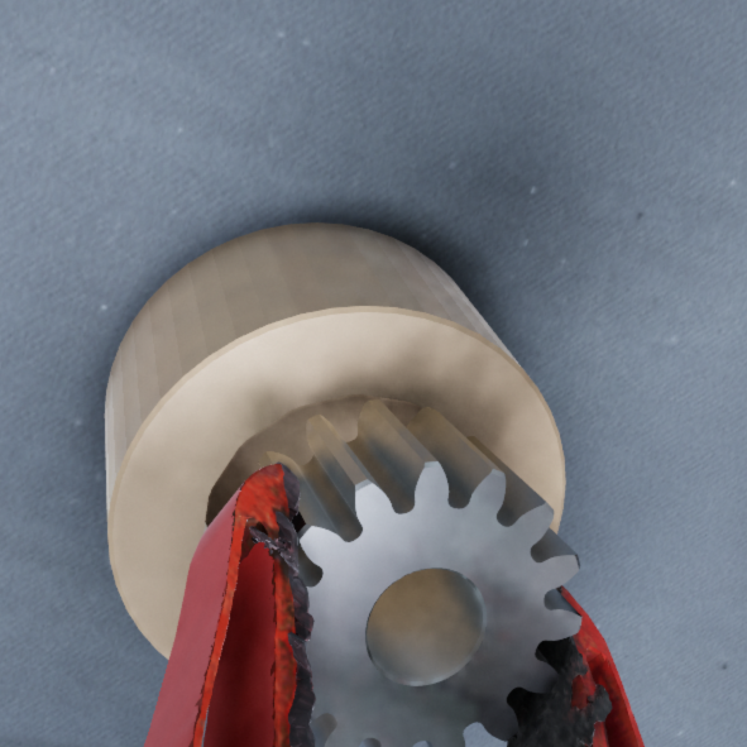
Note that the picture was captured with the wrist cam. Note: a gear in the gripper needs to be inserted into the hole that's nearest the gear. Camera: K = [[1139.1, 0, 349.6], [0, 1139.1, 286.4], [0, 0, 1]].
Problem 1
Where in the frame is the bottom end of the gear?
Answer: [369, 540]
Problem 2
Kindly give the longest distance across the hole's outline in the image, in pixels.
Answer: 285
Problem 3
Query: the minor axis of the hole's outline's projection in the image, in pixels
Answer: 235
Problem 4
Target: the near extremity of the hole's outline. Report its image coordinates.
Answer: [302, 405]
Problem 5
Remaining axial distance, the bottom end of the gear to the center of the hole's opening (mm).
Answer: 10.0 mm
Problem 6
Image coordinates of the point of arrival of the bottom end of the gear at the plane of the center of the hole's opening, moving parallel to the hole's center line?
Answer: [354, 502]
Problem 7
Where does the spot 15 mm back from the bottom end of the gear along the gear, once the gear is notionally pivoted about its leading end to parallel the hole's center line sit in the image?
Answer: [394, 606]
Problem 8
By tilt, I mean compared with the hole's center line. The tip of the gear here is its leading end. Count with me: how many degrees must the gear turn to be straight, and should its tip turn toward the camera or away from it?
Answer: 8 degrees, toward the camera.
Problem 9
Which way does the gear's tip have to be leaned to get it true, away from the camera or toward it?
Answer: Toward
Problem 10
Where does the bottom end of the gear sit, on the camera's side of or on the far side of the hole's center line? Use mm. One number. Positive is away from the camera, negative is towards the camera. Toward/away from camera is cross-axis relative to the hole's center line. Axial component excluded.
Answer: -2.9
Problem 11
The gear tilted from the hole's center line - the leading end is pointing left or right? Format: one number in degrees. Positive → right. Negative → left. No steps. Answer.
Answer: -6
